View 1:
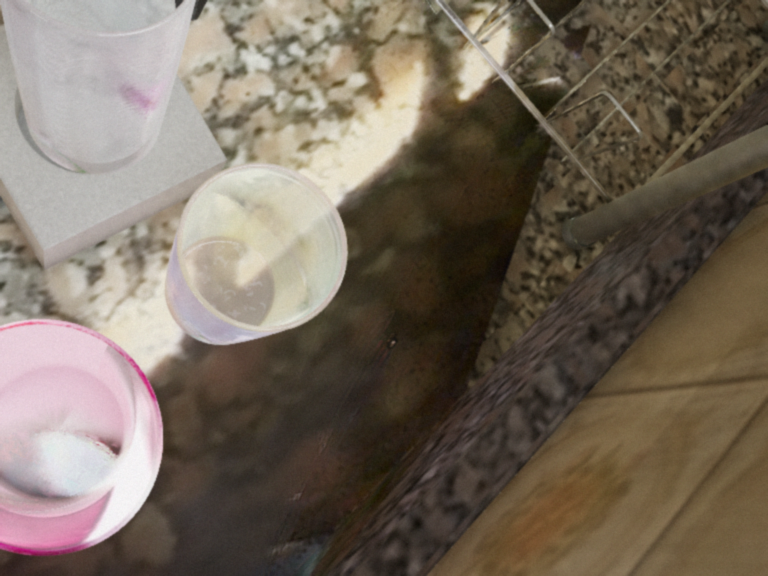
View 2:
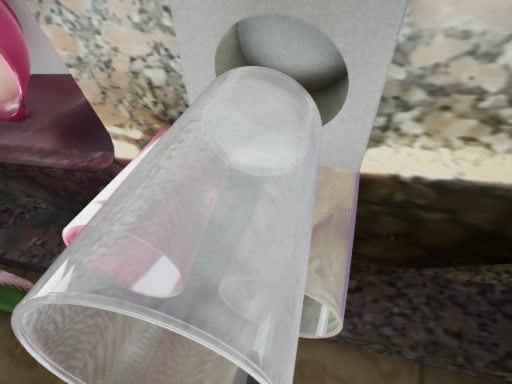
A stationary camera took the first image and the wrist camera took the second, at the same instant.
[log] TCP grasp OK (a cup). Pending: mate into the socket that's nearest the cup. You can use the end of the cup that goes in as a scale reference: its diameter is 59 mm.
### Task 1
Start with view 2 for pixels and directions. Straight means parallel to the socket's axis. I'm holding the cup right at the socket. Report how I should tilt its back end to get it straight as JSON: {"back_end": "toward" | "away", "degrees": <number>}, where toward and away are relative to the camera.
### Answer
{"back_end": "away", "degrees": 10}

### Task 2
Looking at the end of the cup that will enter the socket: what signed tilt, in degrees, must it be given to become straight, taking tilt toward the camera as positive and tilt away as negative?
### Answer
10°

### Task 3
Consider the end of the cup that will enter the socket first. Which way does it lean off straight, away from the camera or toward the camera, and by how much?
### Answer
Away from the camera, 10°

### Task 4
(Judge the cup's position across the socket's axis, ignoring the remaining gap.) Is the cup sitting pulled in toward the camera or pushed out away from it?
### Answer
Pushed out away from the camera, 11.3 mm.

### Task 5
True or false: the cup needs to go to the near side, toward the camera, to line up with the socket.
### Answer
True

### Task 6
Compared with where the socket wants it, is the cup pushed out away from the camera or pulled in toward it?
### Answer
Pushed out
